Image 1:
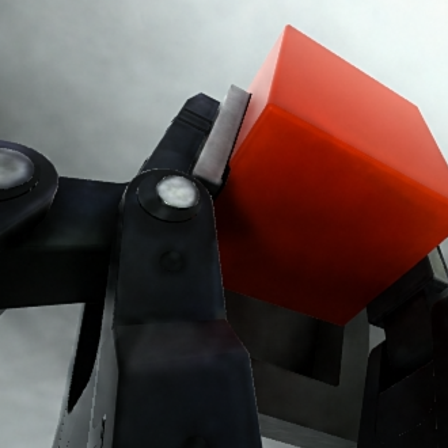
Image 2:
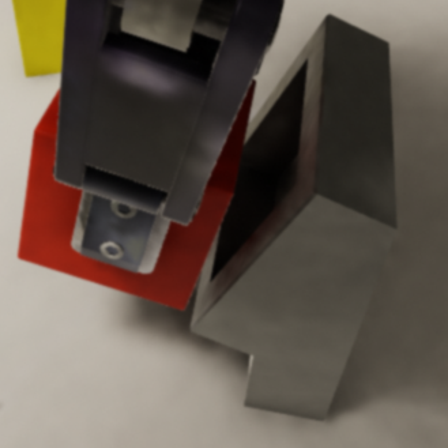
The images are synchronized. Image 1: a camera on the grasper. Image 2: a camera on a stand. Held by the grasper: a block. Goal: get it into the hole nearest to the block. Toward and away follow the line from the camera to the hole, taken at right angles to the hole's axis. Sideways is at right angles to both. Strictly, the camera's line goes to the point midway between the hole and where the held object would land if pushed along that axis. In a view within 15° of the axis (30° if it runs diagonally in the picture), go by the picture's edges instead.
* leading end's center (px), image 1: (271, 226)
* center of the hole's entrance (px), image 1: (278, 267)
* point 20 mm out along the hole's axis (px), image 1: (310, 237)
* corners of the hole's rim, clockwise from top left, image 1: (231, 173), (353, 232), (338, 387), (156, 325)
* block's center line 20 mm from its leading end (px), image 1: (306, 183)
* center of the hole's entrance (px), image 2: (259, 169)
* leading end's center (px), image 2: (221, 193)
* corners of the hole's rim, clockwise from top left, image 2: (308, 57), (295, 184), (209, 283), (233, 159)
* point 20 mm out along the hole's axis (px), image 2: (196, 142)
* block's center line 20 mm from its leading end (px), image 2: (154, 172)
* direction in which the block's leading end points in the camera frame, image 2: [0.95, 0.31, 0.02]
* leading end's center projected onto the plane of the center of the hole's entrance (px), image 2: (244, 203)
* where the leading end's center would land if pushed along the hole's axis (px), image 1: (261, 238)
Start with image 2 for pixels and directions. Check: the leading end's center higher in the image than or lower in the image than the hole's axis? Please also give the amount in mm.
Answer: 10.6 mm lower
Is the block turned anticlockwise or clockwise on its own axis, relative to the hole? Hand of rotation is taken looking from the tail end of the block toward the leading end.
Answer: anticlockwise
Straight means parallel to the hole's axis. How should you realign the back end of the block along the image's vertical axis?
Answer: Tilt it up
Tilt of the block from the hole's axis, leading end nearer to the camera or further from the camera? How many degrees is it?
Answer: 8° nearer
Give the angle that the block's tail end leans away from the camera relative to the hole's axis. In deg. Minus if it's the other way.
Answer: +8
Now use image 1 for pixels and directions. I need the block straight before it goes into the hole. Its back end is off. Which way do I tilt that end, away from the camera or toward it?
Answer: Toward the camera.
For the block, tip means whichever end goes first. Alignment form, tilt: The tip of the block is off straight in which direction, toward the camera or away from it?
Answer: The tip is off straight by 10° toward the camera.
